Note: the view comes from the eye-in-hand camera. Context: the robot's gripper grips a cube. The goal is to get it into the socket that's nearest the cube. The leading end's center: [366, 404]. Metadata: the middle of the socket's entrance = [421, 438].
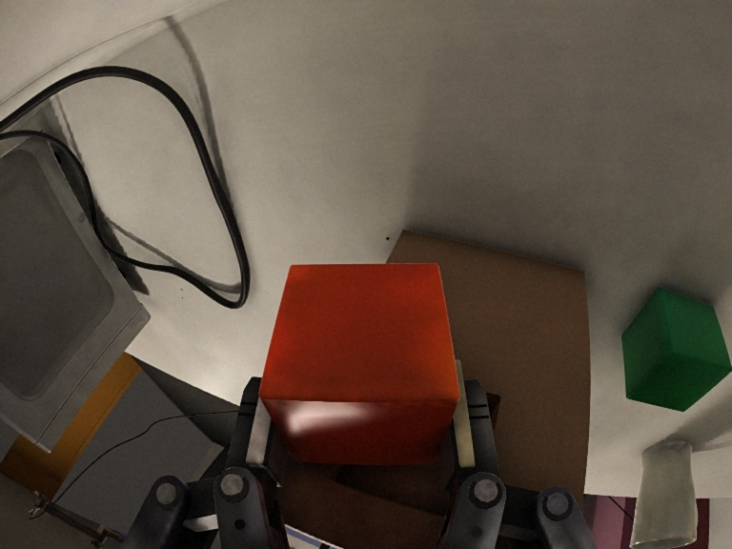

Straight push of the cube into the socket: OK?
No. Roll the cube 20° clockwise, as seen from its back end. Move the cube 21.4 mm to the right and 11.3 mm nearer to the camera. Then push it straight in.
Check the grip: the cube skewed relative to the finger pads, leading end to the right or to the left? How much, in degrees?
0°
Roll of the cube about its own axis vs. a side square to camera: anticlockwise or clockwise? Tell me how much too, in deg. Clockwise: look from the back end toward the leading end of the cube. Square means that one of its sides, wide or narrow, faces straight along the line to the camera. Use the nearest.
Clockwise, 5°
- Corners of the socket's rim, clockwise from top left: [379, 363], [501, 395], [471, 523], [327, 478]
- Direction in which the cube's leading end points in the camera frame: [0.03, 0.74, 0.67]
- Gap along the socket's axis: 3.4 mm
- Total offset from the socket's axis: 24.2 mm
